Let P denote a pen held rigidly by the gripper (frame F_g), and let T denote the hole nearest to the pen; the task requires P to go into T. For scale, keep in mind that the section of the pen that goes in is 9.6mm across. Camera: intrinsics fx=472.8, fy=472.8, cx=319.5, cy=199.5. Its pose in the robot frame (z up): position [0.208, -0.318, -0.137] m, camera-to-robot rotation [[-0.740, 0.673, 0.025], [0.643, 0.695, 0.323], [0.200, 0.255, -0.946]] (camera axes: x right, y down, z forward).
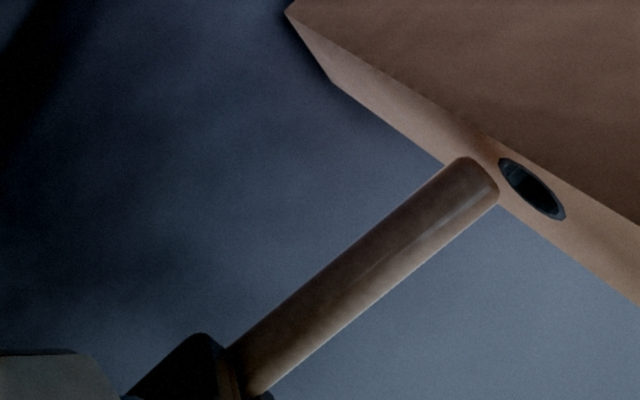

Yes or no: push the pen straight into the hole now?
No. Tilt the pen's rear end 3 degrees down in the image and 2 degrees closer to the camera, pivoting on its leading end. Move the pen 6.4 mm down in the image and 1.1 mm closer to the camera. Then guide it straight in.

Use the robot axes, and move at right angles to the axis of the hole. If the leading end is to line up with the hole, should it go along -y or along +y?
+y

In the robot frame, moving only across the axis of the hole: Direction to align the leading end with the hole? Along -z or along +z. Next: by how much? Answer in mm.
4.4 mm +z

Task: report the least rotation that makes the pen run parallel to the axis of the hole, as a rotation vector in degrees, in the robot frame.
[0, -3, 1]

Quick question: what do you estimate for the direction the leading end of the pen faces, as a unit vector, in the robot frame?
[-1.00, 0.02, 0.06]
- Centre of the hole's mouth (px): (530, 189)
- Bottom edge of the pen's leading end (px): (503, 198)
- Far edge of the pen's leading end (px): (478, 180)
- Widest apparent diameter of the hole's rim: 72 px
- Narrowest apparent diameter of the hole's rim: 21 px
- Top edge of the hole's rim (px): (504, 164)
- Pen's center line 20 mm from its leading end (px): (383, 255)
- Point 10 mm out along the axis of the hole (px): (481, 233)
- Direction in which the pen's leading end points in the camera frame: [0.76, -0.64, -0.07]
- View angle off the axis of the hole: 73 degrees
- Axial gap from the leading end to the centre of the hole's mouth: 3.2 mm
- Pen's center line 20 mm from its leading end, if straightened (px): (387, 260)
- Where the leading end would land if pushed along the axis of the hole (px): (497, 161)
